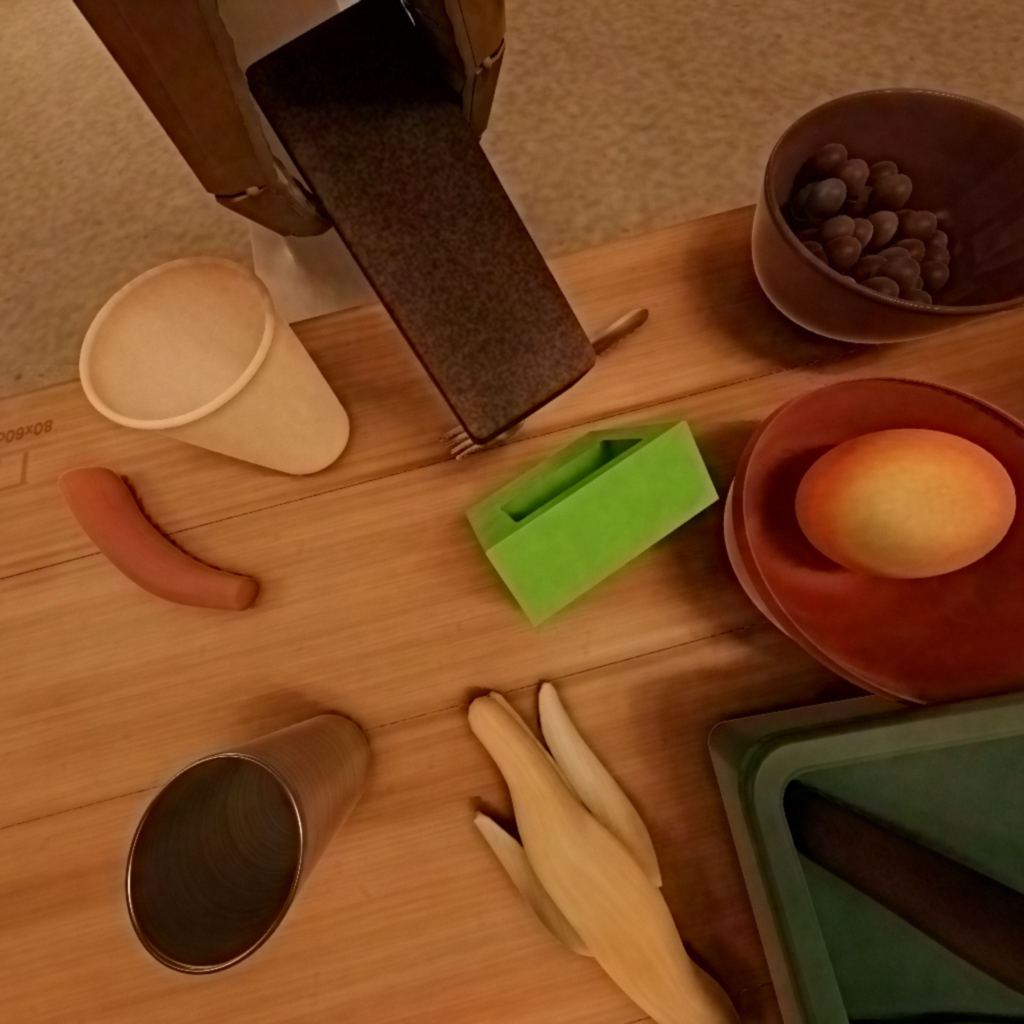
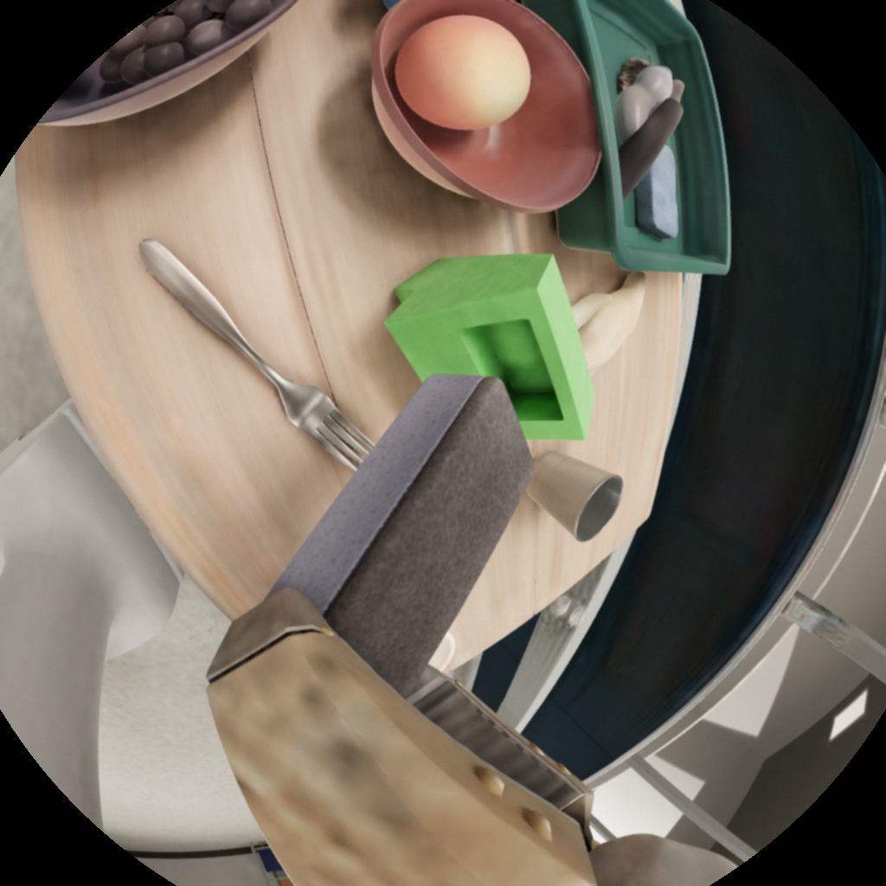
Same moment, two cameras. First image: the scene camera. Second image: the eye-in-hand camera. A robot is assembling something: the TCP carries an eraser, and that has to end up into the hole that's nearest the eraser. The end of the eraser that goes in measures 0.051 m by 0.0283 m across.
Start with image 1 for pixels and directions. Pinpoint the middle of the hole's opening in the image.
(565, 476)
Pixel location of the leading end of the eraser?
(533, 411)
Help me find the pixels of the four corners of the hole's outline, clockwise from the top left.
(499, 507), (602, 440), (645, 438), (516, 523)
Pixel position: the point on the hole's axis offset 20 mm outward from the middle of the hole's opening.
(540, 431)
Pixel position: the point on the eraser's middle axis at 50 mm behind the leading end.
(458, 288)
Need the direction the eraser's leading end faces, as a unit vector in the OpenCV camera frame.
[0.54, 0.83, 0.14]
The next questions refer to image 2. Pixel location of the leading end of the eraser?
(490, 420)
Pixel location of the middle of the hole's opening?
(514, 376)
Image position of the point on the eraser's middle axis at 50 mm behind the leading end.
(421, 532)
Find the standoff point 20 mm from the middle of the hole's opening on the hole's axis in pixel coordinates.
(500, 409)
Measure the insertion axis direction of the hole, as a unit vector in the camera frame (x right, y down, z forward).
[0.40, -0.76, 0.51]
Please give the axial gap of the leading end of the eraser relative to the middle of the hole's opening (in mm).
27.5 mm
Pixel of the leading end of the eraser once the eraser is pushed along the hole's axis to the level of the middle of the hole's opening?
(510, 374)
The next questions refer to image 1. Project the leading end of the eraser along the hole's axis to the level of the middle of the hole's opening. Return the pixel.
(567, 474)
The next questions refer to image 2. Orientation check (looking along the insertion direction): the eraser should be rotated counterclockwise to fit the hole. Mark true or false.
True
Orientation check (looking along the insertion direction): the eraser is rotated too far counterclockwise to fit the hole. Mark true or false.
False
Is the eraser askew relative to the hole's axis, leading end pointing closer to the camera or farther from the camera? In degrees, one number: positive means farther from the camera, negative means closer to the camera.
-5
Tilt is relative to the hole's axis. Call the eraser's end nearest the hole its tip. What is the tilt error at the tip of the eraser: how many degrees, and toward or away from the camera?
5° toward the camera
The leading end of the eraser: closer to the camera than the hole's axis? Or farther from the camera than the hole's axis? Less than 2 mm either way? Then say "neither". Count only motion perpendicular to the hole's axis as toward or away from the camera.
neither
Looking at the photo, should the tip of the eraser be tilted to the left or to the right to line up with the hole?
To the left.
